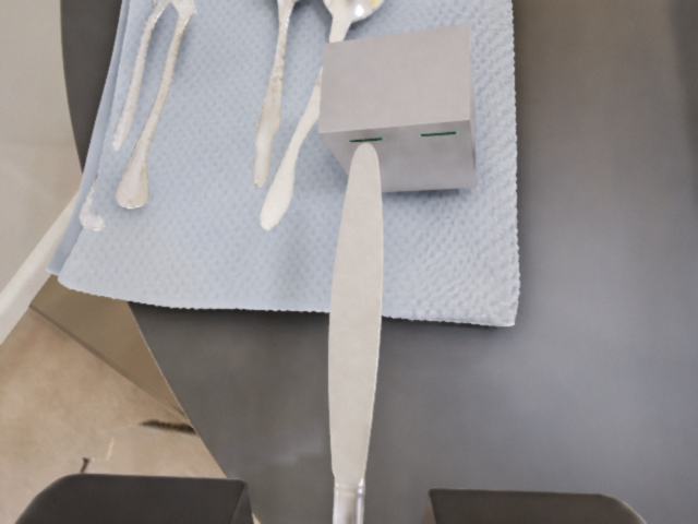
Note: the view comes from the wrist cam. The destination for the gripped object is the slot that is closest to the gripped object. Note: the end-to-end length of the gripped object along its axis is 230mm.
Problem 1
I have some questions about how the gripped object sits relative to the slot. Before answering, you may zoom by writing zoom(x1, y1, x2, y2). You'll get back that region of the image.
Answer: zoom(300, 70, 460, 230)
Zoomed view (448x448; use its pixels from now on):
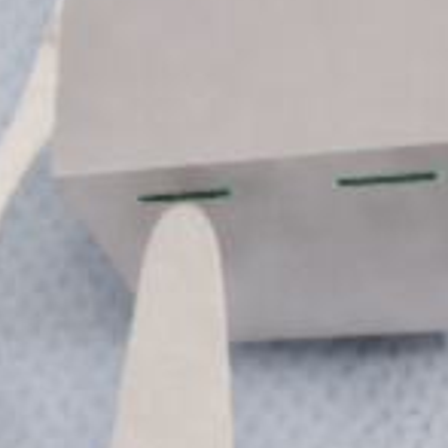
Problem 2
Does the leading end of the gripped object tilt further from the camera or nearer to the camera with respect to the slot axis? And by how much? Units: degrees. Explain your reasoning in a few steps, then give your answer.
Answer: Leading end at x=183, y=203
20 mm back along its center line: x=177, y=347
If it were straight, that would be at x=176, y=348
The difference has a component of 1.5 px nearer to the camera
At about 2.8 px/mm, that's 1.5 / 2.8 = 0.5 mm
Its tail end leans asin(0.5 / 20) = 1° that way, so its leading end points further from the camera
So: 1 degree further
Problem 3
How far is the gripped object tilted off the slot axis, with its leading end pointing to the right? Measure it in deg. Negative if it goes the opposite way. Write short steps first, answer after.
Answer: Leading end at x=183, y=203
20 mm back along its center line: x=177, y=347
If it were straight, that would be at x=176, y=348
The difference has a component of 0.5 px to the right
At about 7.87 px/mm, that's 0.5 / 7.87 = 0.1 mm
Its tail end leans asin(0.1 / 20) = 0° that way
So: 0
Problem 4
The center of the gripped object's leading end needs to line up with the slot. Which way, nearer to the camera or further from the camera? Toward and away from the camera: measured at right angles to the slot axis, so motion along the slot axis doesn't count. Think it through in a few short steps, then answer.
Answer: Leading end at x=183, y=203, slot at x=184, y=196
Gap along the axis ≈ 4.3 mm
Pushed straight in, it lands at x=185, y=173
Its miss has a component of 22.8 px nearer to the camera
Scale that way ≈ 3.52 px/mm
Offset = 22.8 / 3.52 = 6.5 mm
So: further
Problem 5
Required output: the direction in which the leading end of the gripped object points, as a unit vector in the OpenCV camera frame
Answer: [0.05, -0.97, 0.25]
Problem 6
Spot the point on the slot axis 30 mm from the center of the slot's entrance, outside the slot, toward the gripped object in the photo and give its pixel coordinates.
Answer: x=174, y=407
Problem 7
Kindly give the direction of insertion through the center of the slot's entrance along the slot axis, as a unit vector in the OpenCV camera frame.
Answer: [0.05, -0.97, 0.22]
